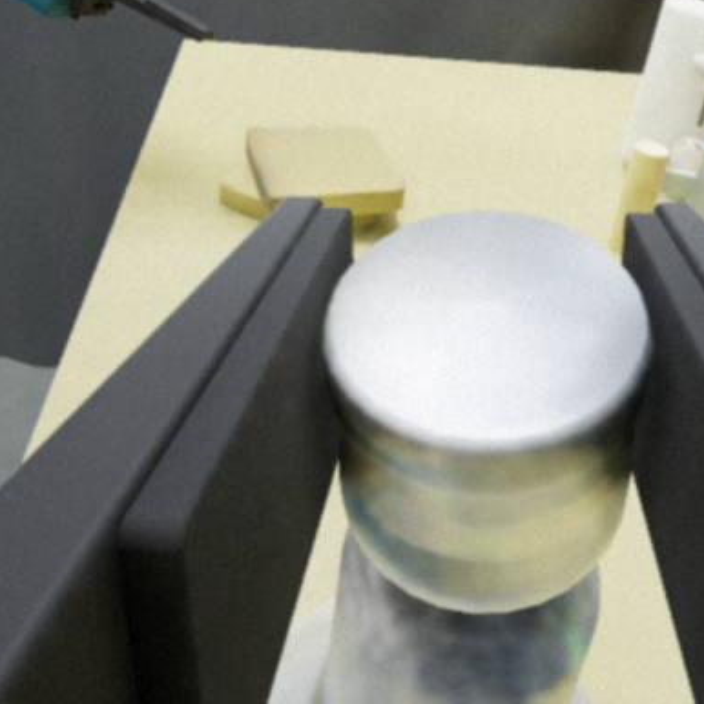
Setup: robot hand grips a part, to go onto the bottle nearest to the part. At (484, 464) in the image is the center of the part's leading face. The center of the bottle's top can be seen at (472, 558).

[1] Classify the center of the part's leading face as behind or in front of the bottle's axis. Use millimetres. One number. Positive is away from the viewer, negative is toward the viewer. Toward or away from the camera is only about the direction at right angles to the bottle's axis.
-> 3.0
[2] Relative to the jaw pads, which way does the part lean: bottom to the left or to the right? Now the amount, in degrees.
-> 0°
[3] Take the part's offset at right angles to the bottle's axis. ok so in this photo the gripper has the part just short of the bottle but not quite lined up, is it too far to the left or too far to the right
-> too far to the left
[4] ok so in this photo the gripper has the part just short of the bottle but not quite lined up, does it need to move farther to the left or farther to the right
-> farther to the right
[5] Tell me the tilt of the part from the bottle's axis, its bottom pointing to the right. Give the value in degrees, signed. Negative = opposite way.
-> 7
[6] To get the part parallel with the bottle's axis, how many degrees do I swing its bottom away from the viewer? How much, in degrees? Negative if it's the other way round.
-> -8
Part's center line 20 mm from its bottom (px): (487, 320)
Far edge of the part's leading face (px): (508, 357)
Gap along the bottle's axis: 9.8 mm
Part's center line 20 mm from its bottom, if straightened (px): (520, 306)
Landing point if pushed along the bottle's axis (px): (469, 530)
